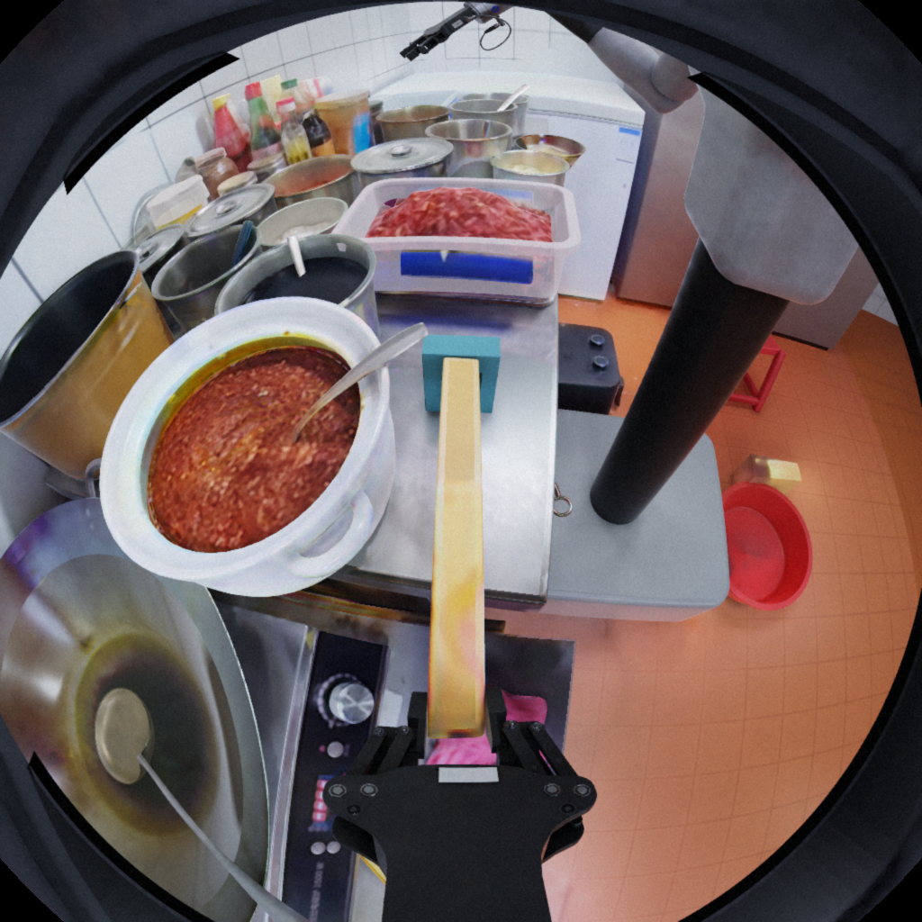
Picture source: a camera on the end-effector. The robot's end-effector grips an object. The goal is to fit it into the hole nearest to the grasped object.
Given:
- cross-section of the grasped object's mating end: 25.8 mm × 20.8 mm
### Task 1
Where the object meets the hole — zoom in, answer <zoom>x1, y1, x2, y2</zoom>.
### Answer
<zoom>360, 260, 560, 460</zoom>
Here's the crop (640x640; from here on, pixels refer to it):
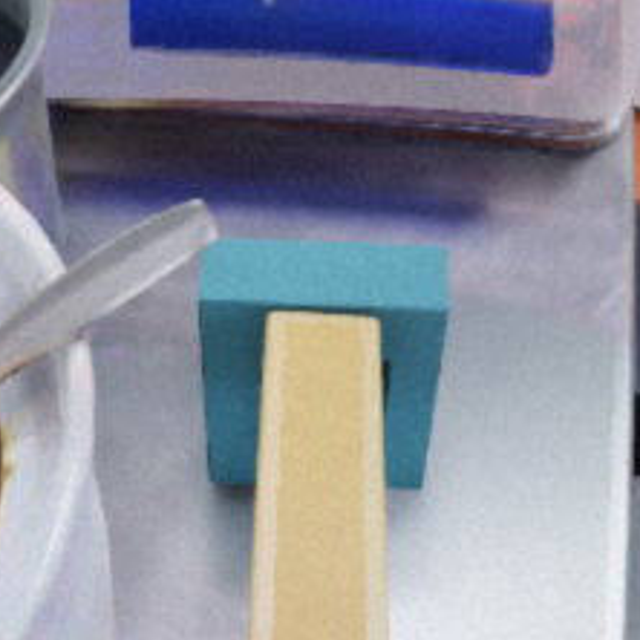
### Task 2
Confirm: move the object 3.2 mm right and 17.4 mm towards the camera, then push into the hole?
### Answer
No. That move goes the wrong way. Swing the object's tail end 5 degrees away from the camera, pivoting on its leading end. Roll it 2 degrees counterclockwise, as seen from its tail end. Move the object 3.2 mm right and 17.4 mm away from the camera. Then push it straight in.
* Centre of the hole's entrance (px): (332, 387)
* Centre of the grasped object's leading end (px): (320, 344)
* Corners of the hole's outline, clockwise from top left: (276, 355), (391, 359), (385, 418), (276, 414)
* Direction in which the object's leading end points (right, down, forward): [0.01, -0.82, 0.58]
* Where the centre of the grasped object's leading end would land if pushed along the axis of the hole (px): (320, 338)
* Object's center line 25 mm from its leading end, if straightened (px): (317, 427)
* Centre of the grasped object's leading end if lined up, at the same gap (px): (332, 393)
